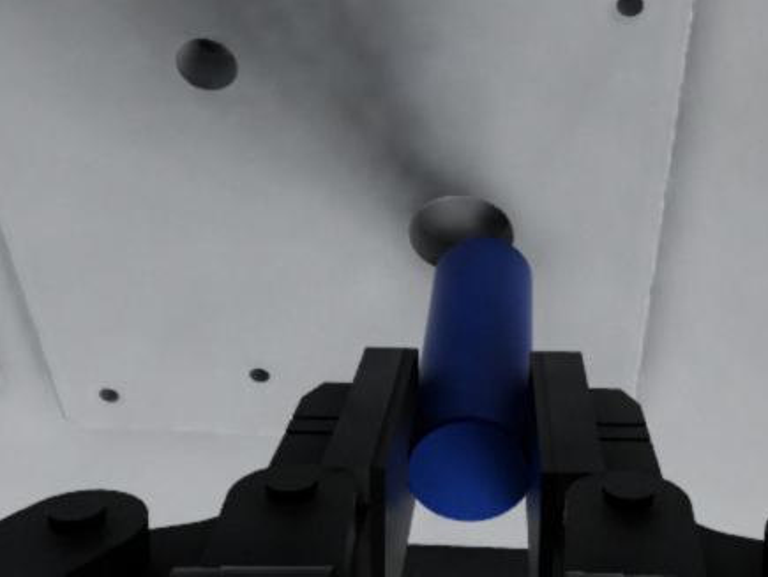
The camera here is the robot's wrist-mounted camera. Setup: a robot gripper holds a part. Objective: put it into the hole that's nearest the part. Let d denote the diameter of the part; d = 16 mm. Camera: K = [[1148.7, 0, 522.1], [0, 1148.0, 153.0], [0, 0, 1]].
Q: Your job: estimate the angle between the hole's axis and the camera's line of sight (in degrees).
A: 43

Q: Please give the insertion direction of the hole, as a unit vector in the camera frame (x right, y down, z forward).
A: [0.02, -0.62, 0.78]

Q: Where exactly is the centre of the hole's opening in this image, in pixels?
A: (460, 235)

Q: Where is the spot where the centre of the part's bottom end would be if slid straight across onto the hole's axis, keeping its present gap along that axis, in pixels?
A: (458, 262)

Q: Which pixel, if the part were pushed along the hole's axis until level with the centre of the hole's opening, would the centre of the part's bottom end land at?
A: (485, 252)

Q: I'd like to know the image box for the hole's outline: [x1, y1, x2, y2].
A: [408, 196, 513, 273]

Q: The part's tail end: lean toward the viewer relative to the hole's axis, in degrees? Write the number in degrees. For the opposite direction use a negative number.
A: 16

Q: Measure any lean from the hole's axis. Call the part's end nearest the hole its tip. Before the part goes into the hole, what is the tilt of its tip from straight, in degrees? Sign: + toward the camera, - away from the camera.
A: -16°

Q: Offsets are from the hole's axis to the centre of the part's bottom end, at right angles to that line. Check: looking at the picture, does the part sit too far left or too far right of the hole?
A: Too far right

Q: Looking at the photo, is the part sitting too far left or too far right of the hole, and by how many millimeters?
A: Too far right, 4 mm

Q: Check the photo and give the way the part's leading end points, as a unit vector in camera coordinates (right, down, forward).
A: [0.01, -0.39, 0.92]

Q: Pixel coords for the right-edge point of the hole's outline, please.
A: (513, 240)

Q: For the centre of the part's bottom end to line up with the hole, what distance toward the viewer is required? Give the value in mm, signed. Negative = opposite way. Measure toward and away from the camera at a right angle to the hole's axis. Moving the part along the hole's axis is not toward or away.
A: 3

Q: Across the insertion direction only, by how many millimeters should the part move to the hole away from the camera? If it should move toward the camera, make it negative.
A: -3 mm

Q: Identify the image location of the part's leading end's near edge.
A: (487, 235)

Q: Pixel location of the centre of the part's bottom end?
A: (483, 279)
